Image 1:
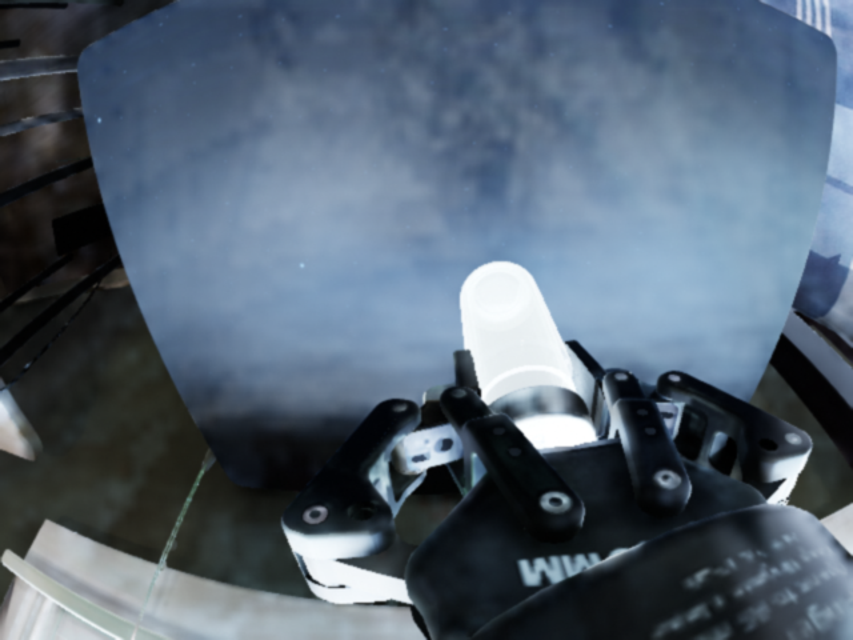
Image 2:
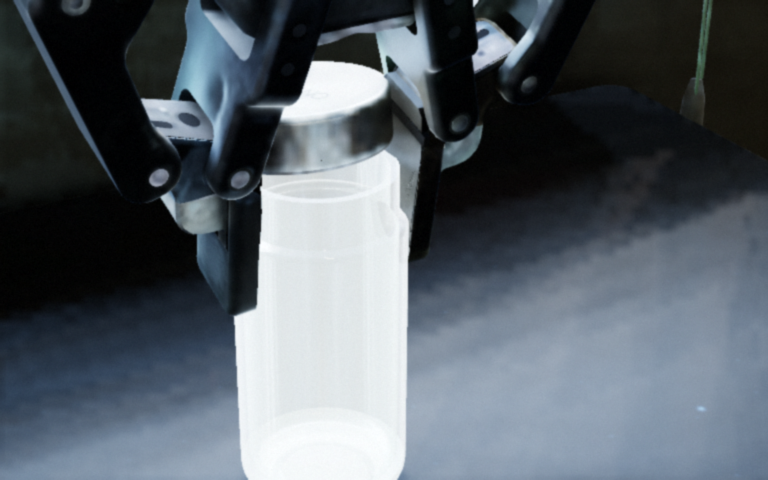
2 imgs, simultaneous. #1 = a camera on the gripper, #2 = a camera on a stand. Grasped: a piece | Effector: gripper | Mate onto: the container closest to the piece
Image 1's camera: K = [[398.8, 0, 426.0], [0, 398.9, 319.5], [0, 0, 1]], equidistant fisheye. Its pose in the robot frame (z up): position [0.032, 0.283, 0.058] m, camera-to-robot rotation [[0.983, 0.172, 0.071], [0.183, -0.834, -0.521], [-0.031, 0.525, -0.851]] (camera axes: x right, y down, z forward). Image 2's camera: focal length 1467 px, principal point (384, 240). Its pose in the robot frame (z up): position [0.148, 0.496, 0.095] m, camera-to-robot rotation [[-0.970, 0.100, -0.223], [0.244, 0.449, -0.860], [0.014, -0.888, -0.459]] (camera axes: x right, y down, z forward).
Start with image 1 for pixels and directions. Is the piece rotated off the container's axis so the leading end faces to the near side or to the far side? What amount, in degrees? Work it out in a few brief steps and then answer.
If it were straight, the piece would be seen about 48° from end-on
It's seen about 54° from end-on
Its back end leans 54 - 48 = 6° to the far side, so its leading end points to the near side
Answer: 6° to the near side
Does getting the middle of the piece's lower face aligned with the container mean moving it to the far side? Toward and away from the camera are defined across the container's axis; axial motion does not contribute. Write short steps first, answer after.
Image 1: leading end at (531, 424), container at (527, 405)
Image 2: leading end at (301, 142), container at (318, 167)
Let g be the gap along the axis, d the offset away from image 1's camera, and s the offset to the right in image 1
s ≈ -0.1 mm
In image 1 it looks 7.5 mm out along the axis: 0.71 g + 0.7 d = 7.5
In image 2 it looks -4.1 mm across the axis (right is positive): -0.65 d - 0.76 s = -4.1
Solving: g = 4.2 mm, d = 6.4 mm
Answer: no
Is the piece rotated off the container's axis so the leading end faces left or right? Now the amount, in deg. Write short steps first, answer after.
Leading end at (531, 424)
10 mm back along its center line: (536, 446)
If it were straight, that would be at (535, 444)
The difference has a component of 0.3 px right
At about 2.77 px/mm, that's 0.3 / 2.77 = 0.1 mm
Its back end leans asin(0.1 / 10) = 1° that way, so its leading end points left
Answer: 1° left
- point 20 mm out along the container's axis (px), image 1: (536, 445)
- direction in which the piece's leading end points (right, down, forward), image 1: [-0.01, -0.60, 0.80]
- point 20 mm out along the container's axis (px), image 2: (318, 87)
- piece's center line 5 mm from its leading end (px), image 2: (299, 122)
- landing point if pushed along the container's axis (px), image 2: (301, 158)
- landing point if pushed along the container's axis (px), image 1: (529, 416)
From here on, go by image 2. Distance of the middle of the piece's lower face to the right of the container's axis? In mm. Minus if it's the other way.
-4.1
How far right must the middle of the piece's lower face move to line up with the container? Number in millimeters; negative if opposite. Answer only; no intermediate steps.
4.1
